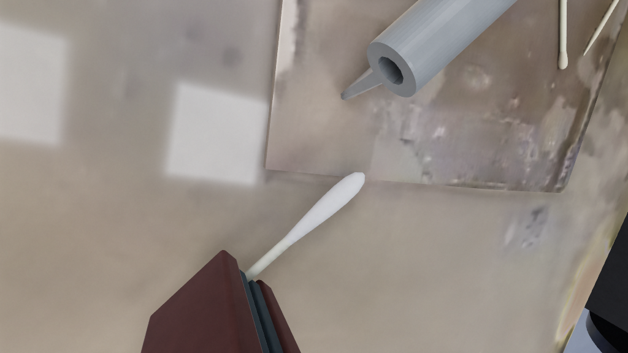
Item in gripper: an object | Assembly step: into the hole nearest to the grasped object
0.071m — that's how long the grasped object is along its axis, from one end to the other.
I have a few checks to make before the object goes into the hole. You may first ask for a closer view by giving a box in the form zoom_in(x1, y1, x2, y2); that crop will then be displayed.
zoom_in(210, 20, 480, 290)
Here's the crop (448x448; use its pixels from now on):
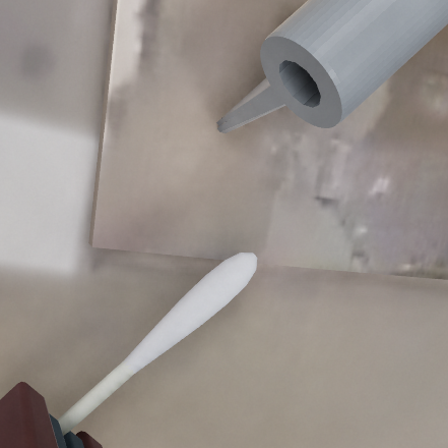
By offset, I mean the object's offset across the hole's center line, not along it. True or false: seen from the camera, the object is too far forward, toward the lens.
False
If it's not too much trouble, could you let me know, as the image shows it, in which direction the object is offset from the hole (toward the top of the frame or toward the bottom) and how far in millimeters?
Toward the bottom of the frame, 12 mm
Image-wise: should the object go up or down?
Up
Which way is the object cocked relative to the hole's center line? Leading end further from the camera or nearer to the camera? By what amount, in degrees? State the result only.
Nearer, 2°
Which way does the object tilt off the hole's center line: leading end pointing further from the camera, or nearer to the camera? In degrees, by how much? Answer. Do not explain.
Nearer, 2°
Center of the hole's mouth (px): [299, 84]
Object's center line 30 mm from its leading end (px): [87, 404]
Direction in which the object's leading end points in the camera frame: [0.75, -0.66, 0.04]
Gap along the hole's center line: 14 mm
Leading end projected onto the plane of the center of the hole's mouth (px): [327, 187]
